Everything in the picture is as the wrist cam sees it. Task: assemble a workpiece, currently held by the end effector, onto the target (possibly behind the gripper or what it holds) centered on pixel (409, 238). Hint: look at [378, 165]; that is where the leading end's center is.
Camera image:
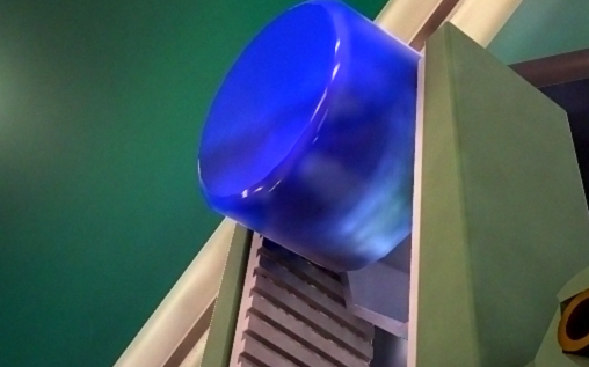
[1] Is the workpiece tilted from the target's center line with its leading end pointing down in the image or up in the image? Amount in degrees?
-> Down, 3 deg
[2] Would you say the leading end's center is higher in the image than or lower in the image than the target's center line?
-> Higher
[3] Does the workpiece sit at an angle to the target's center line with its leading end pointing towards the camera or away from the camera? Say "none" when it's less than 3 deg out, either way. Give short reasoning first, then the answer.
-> If it were straight, the workpiece would be seen about 45° from end-on
It's seen about 58° from end-on
Its back end leans 58 - 45 = 13° away from the camera, so its leading end points towards the camera
Final answer: Towards
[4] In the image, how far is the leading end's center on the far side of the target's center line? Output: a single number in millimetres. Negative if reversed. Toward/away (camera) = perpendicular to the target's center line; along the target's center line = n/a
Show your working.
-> Leading end at [378, 165], target at [409, 238]
Gap along the axis ≈ 4.1 mm
Pushed straight on, it lands at [395, 174]
Its miss has a component of 40.4 px away from the camera
Scale that way ≈ 4.97 px/mm
Offset = 40.4 / 4.97 = 8.1 mm
Final answer: 8.1
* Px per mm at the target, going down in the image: 6.9
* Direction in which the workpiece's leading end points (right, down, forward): [0.75, 0.44, 0.49]
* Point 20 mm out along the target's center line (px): [318, 196]
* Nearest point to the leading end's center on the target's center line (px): [391, 230]
